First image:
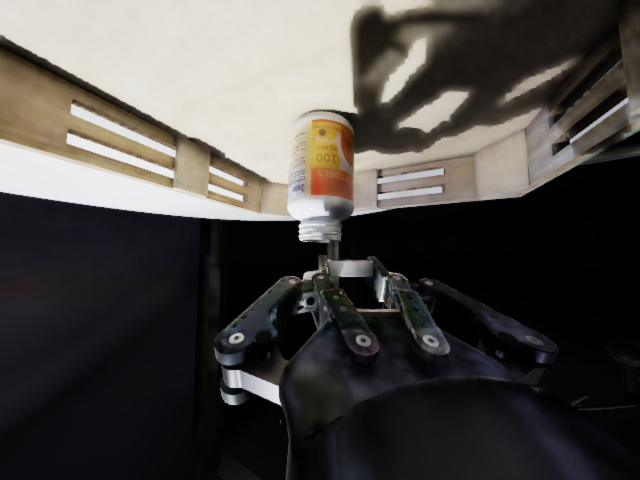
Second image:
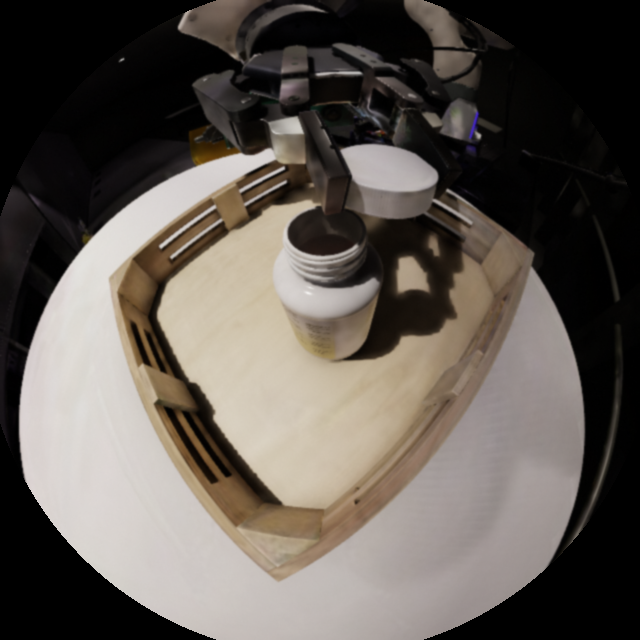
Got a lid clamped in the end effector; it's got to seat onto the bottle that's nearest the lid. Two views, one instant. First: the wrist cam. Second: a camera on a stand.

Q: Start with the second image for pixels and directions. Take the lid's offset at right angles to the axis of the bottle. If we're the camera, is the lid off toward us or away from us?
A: away from us
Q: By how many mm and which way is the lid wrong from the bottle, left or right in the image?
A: 22.5 mm right
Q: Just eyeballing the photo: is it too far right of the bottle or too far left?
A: It's too far right.
